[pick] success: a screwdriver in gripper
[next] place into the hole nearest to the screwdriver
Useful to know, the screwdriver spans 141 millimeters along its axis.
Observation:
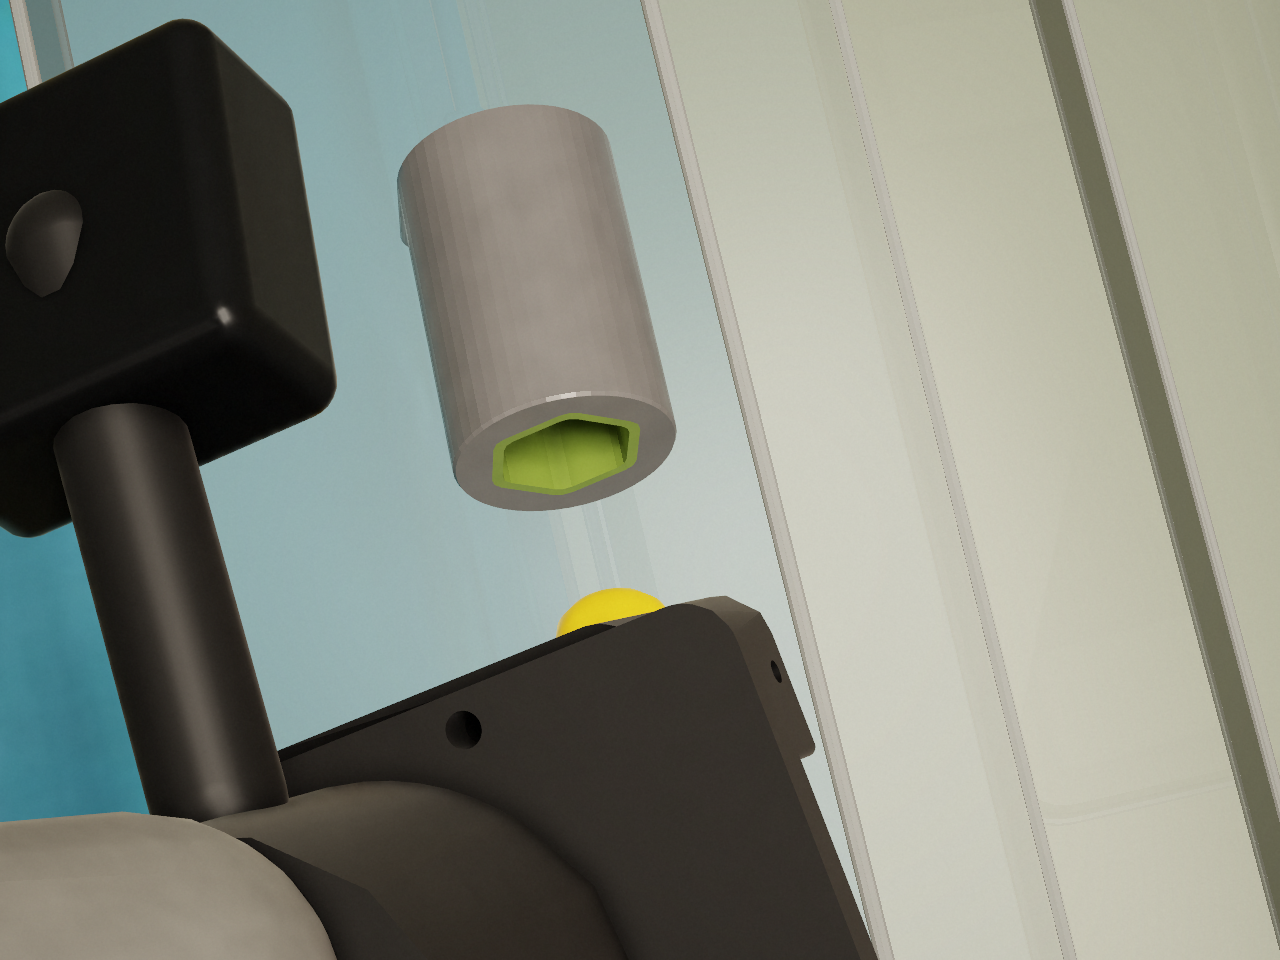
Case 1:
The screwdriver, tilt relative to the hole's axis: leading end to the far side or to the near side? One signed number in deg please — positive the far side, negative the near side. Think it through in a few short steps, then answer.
Leading end at (608, 603)
10 mm back along its center line: (620, 666)
If it were straight, that would be at (622, 668)
The difference has a component of 1.8 px to the near side
At about 3.15 px/mm, that's 1.8 / 3.15 = 0.6 mm
Its rear end leans asin(0.6 / 10) = 3° that way, so its leading end points to the far side
Final answer: +3
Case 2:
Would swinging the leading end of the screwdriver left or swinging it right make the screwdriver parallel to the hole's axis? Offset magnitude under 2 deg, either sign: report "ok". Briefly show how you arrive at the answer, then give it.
Leading end at (608, 603)
10 mm back along its center line: (620, 666)
If it were straight, that would be at (622, 668)
The difference has a component of 1.1 px left
At about 7.35 px/mm, that's 1.1 / 7.35 = 0.1 mm
Its rear end leans asin(0.1 / 10) = 1° that way, so its leading end points right
Final answer: ok
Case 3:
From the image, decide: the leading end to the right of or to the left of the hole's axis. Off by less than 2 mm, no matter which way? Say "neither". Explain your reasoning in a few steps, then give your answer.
Leading end at (608, 603), hole at (565, 454)
Gap along the axis ≈ 25.0 mm
Pushed straight in, it lands at (574, 448)
Its miss has a component of 9.9 px right
Scale that way ≈ 7.09 px/mm
Offset = 9.9 / 7.09 = 1.4 mm
Final answer: neither
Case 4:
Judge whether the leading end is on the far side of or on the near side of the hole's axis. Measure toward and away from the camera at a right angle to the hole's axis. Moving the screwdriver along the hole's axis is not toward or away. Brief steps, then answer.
Leading end at (608, 603), hole at (565, 454)
Gap along the axis ≈ 25.0 mm
Pushed straight in, it lands at (574, 448)
Its miss has a component of 4.6 px to the near side
Scale that way ≈ 3.43 px/mm
Offset = 4.6 / 3.43 = 1.3 mm
Final answer: Near side
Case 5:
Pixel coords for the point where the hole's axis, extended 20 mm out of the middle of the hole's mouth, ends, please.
(592, 578)
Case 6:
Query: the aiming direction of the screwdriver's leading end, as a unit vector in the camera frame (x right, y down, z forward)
[-0.17, -0.83, 0.52]
